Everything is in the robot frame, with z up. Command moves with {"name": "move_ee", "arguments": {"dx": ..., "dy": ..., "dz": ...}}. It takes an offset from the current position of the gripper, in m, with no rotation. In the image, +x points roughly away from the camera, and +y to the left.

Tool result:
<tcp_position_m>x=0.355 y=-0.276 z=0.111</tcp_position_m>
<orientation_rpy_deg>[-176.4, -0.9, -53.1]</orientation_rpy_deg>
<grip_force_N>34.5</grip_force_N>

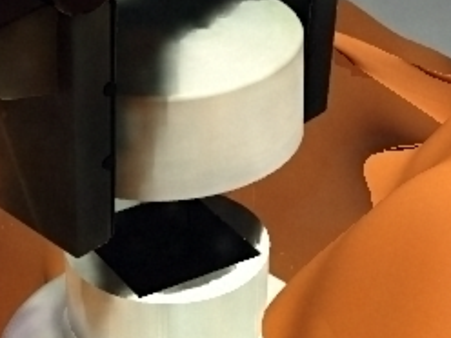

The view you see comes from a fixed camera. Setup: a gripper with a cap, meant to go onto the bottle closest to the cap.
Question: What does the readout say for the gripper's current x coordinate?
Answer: 0.355

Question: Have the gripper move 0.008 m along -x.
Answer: {"name": "move_ee", "arguments": {"dx": -0.008, "dy": 0.000, "dz": 0.000}}
